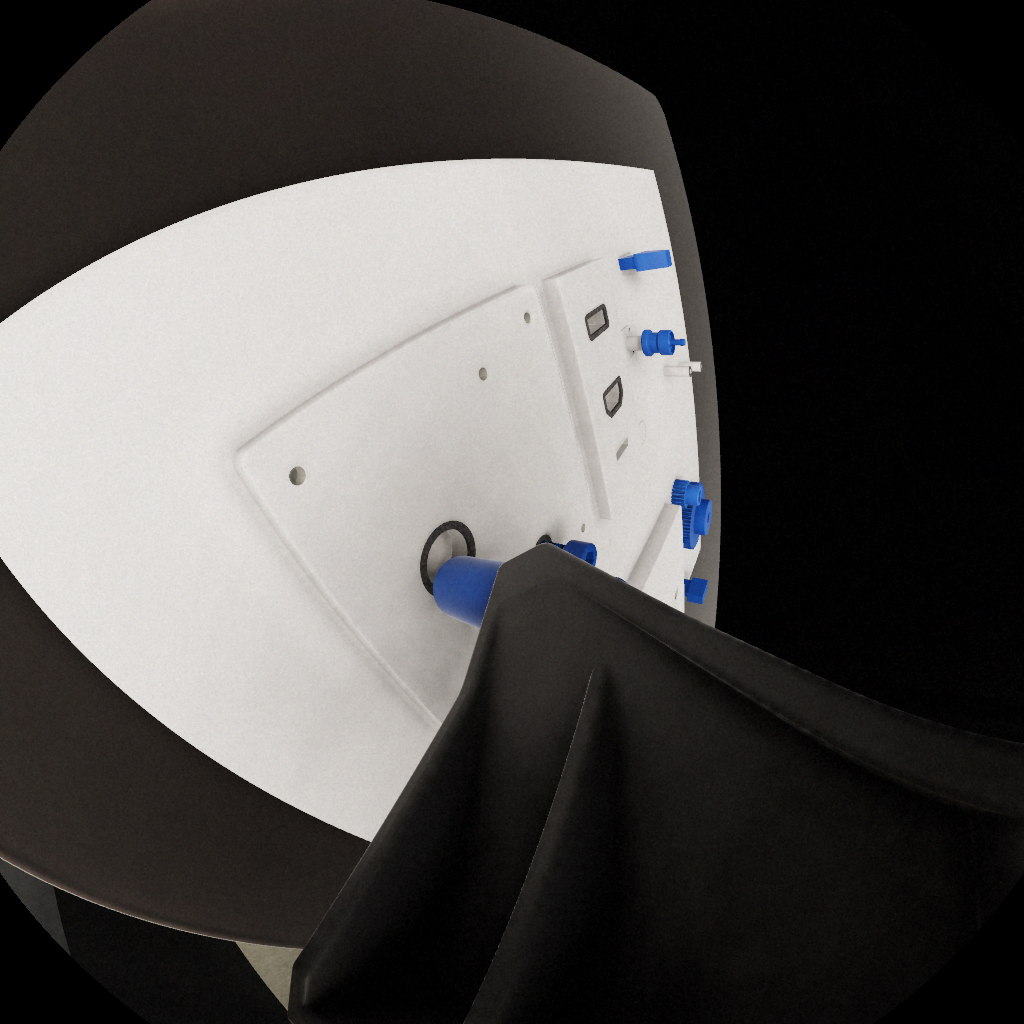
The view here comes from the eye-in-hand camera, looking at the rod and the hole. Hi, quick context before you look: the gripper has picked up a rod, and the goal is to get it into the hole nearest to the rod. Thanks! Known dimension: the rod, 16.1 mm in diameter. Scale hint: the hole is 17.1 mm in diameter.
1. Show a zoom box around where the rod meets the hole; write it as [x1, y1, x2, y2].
[360, 480, 550, 670]
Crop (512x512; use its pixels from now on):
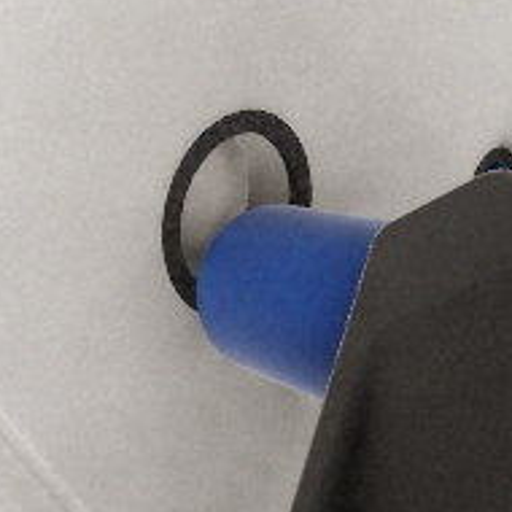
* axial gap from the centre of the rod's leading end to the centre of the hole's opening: 9.7 mm
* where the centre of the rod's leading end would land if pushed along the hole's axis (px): (200, 264)
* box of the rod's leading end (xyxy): [194, 204, 343, 371]

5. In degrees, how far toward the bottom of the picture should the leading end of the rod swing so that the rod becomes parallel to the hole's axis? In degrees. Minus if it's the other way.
-2.0

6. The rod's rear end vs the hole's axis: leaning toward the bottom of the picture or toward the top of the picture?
up
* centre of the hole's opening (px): (241, 215)

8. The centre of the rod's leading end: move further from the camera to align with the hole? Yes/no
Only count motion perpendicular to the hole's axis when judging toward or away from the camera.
yes

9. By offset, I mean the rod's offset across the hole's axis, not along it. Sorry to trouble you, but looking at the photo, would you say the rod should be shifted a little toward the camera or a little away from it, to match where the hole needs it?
away
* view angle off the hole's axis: 47.8°
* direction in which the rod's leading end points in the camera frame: [-0.58, 0.01, 0.81]
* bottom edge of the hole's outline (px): (217, 295)

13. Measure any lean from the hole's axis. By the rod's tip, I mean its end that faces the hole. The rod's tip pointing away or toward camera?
away

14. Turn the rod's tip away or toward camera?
toward
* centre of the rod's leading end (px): (271, 288)

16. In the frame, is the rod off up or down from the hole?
down

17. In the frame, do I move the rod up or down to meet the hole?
up
